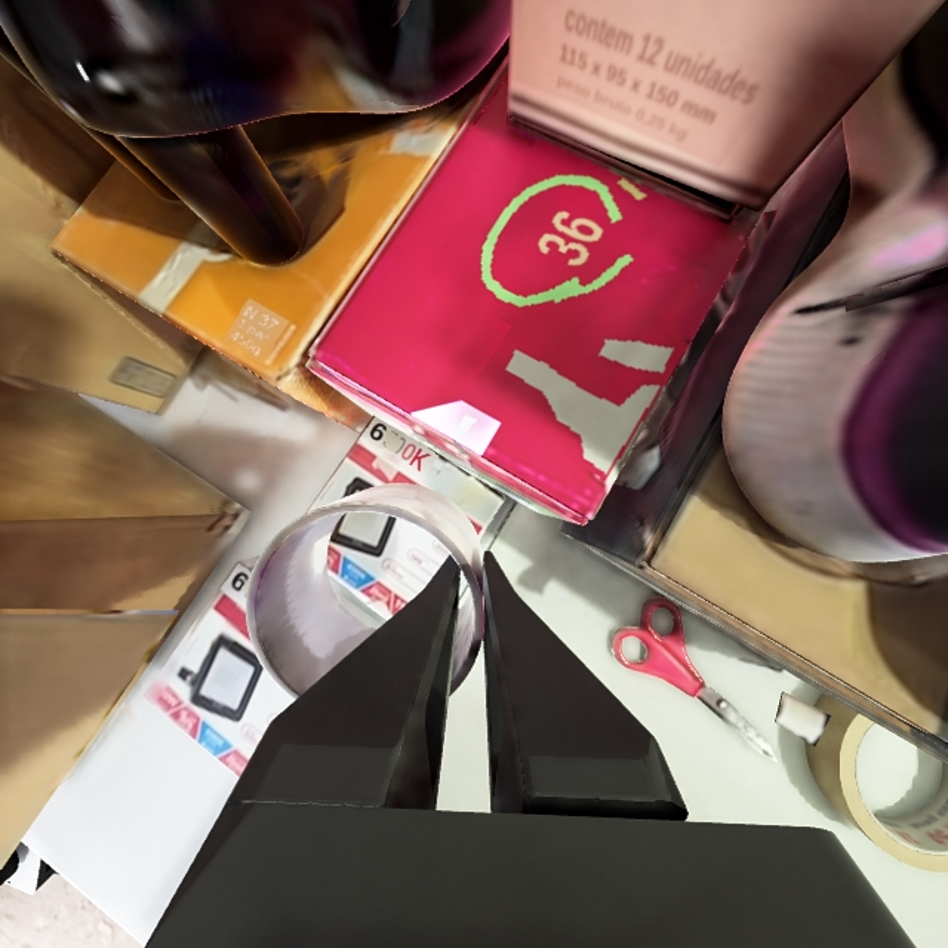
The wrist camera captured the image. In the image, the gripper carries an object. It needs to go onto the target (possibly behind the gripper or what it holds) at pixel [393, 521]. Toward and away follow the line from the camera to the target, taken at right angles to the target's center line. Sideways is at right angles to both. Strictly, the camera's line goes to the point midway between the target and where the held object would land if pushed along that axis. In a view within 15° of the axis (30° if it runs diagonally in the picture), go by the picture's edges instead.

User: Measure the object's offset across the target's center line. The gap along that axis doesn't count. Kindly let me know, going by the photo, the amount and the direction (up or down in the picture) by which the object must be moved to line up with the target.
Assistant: Up, 23 mm

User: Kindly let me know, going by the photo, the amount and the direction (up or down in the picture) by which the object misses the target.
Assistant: Down, 23 mm

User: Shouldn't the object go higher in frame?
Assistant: Yes

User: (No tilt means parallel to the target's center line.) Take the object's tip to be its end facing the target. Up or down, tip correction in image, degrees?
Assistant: Down 12°

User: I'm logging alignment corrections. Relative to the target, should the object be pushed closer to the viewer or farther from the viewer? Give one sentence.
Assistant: It should be pushed farther from the viewer.

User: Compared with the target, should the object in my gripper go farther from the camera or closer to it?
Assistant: It should go farther from the camera.
